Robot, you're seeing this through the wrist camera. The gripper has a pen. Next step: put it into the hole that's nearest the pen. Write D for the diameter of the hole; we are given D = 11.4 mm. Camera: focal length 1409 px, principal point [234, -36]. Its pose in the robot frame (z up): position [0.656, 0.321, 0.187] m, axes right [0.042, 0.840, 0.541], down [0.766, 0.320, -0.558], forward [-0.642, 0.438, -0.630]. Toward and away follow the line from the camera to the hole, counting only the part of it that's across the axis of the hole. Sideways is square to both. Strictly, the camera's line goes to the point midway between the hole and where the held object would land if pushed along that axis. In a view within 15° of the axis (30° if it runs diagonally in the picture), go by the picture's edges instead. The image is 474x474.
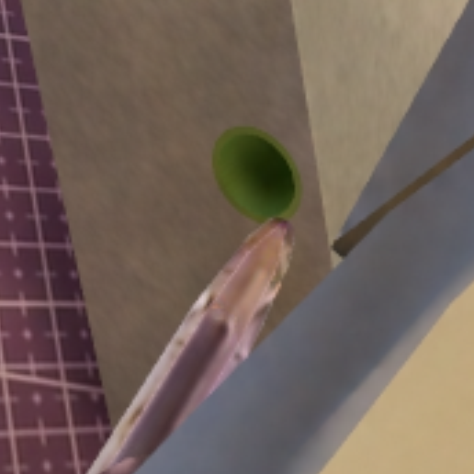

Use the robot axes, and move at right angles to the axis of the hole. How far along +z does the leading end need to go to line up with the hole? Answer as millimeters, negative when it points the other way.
-2
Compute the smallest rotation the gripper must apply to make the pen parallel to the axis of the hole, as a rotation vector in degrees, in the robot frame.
[-4, -4, -15]
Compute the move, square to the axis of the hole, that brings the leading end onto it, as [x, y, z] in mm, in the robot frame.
[-4.7, -4.7, -2.2]
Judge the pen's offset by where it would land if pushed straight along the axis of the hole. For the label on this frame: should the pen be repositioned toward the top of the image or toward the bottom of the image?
Top
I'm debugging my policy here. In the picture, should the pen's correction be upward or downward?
Upward
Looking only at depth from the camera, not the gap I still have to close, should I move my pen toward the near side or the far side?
Toward the far side.
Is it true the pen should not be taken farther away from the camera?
No
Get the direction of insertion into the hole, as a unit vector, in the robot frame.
[-0.71, 0.71, 0.00]
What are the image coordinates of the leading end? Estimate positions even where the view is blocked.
[285, 221]
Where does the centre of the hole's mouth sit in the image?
[256, 175]
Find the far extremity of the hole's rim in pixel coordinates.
[231, 196]
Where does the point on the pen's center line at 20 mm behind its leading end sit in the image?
[212, 343]
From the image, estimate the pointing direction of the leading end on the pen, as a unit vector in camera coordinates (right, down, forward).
[0.44, -0.56, 0.71]
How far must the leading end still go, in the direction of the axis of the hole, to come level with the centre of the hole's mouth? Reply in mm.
3 mm
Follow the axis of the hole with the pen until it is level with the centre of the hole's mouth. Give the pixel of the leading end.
[299, 209]
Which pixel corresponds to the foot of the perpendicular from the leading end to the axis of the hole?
[241, 186]
